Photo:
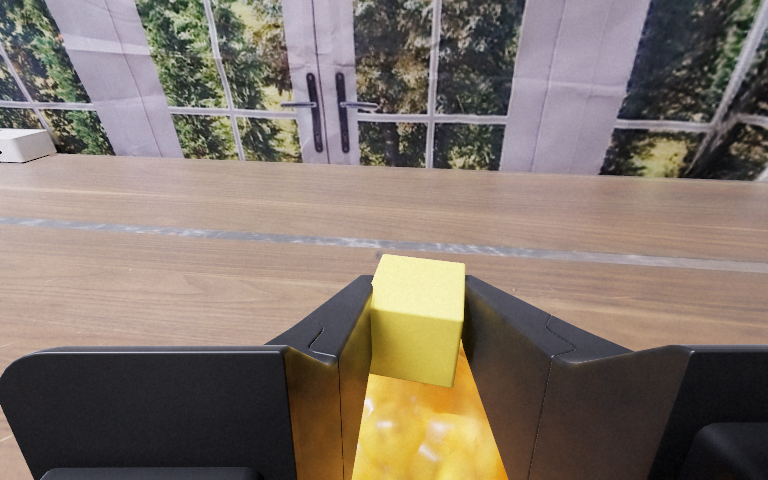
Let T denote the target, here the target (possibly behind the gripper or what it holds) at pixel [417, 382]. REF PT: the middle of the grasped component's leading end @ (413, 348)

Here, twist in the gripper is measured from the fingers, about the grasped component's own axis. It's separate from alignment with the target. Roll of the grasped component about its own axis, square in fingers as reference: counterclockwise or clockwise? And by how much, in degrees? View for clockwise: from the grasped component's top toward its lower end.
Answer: clockwise, 12 degrees
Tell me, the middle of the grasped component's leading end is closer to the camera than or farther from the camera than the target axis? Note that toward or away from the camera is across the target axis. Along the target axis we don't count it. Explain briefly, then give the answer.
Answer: Lower end at (413, 348), target at (417, 382)
Gap along the axis ≈ 11.3 mm
Pushed straight on, it lands at (412, 374)
Its miss has a component of 7.7 px farther from the camera
Scale that way ≈ 2.61 px/mm
Offset = 7.7 / 2.61 = 3.0 mm
Final answer: farther
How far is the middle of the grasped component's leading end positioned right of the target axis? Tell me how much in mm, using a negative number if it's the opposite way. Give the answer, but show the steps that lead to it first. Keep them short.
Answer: Lower end at (413, 348), target at (417, 382)
Gap along the axis ≈ 11.3 mm
Pushed straight on, it lands at (412, 374)
Its miss has a component of 5.6 px left
Scale that way ≈ 3.22 px/mm
Offset = 5.6 / 3.22 = 1.7 mm
Final answer: -1.7
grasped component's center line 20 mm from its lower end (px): (417, 295)
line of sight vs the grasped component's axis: 44 degrees
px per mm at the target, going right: 3.3
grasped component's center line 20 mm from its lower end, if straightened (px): (416, 295)
